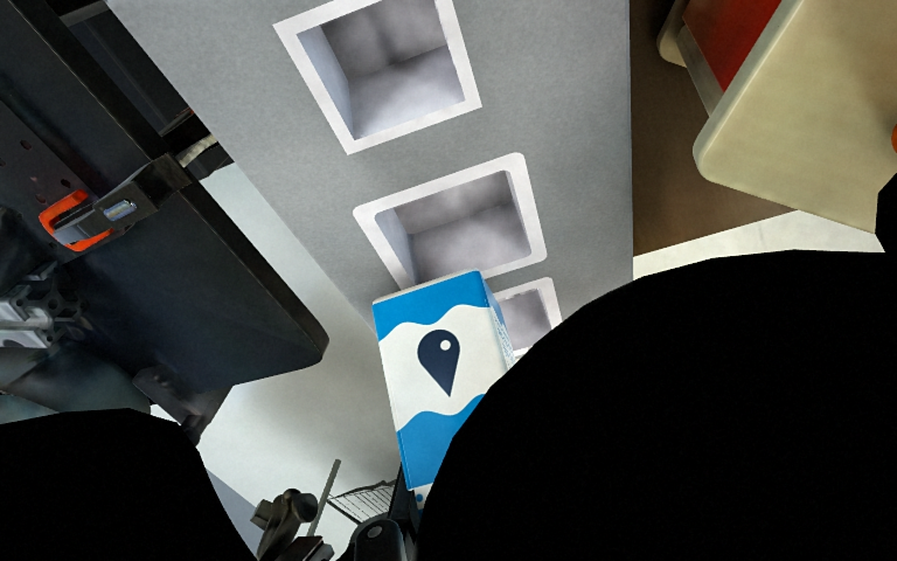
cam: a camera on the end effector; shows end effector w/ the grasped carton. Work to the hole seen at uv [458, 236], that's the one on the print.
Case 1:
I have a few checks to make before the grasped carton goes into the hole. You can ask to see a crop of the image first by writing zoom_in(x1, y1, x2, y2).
zoom_in(270, 130, 690, 550)
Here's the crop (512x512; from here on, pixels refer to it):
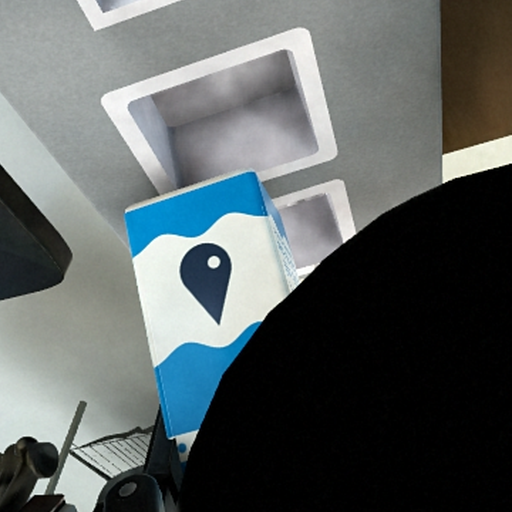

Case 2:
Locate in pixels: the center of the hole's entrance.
(230, 130)

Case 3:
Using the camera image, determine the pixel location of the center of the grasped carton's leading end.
(204, 207)

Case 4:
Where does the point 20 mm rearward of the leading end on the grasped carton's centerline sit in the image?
(219, 268)

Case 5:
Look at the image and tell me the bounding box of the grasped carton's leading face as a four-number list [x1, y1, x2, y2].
[121, 161, 276, 245]

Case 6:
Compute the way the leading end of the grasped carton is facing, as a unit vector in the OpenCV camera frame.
[-0.23, -0.87, 0.44]

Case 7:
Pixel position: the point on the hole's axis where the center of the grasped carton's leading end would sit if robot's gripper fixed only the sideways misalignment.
(234, 146)

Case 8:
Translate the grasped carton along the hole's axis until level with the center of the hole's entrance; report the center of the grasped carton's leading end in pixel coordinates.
(201, 191)

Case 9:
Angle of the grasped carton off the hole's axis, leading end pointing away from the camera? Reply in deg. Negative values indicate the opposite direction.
-11

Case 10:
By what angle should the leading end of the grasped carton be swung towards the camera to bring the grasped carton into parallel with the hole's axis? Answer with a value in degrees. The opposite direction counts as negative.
-11

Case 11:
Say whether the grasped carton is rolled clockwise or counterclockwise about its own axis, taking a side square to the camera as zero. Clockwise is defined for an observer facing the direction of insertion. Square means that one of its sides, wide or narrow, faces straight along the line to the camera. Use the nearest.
counterclockwise

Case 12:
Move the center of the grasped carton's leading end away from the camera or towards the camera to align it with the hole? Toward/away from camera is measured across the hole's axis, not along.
towards

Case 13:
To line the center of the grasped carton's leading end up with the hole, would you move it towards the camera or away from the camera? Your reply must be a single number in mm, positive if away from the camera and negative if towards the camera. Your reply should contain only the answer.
-25.0

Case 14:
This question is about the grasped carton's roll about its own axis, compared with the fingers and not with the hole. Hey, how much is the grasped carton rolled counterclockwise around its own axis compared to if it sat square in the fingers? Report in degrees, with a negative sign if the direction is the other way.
+2

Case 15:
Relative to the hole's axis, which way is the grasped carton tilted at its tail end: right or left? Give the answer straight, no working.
right

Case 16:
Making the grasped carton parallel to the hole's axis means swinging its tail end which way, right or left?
left
